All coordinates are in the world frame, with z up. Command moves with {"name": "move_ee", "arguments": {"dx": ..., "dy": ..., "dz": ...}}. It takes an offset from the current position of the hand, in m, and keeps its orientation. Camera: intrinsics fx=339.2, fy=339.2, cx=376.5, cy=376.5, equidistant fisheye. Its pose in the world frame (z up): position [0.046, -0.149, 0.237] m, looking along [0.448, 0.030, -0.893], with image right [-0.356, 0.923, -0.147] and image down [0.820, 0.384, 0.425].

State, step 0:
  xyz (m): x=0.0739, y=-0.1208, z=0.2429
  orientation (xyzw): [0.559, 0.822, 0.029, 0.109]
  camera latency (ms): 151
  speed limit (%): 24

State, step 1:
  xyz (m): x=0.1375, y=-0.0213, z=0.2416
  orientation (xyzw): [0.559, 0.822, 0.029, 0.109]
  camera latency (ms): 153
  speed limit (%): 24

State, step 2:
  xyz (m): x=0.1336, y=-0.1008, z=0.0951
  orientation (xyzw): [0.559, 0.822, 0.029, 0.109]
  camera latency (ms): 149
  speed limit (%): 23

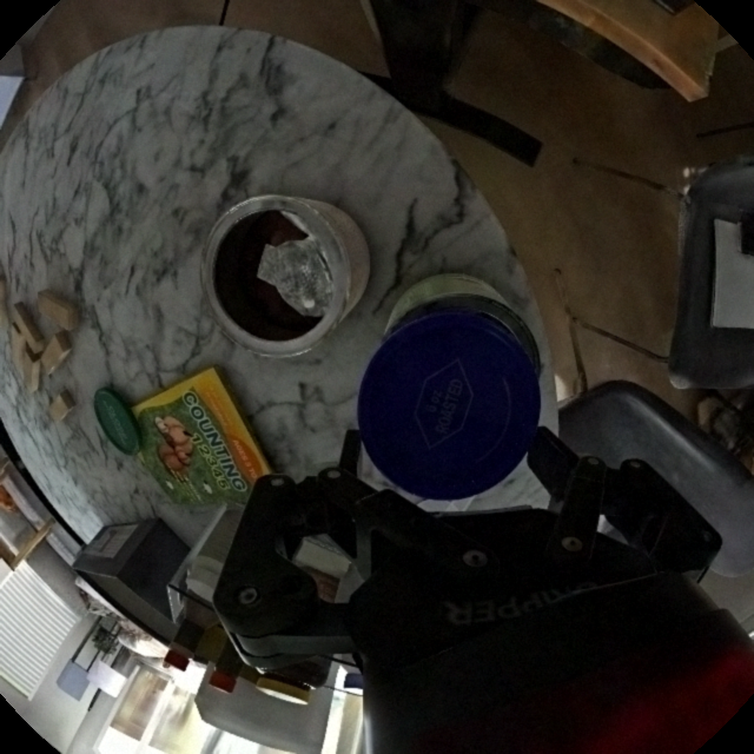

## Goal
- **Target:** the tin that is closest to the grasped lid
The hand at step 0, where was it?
x=0.0739, y=-0.1208, z=0.2429
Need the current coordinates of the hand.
x=0.1336, y=-0.1008, z=0.0951
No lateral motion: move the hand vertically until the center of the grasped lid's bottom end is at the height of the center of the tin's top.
{"name": "move_ee", "arguments": {"dx": 0.0000, "dy": 0.0000, "dz": -0.0180}}
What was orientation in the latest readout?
[0.559, 0.822, 0.029, 0.109]
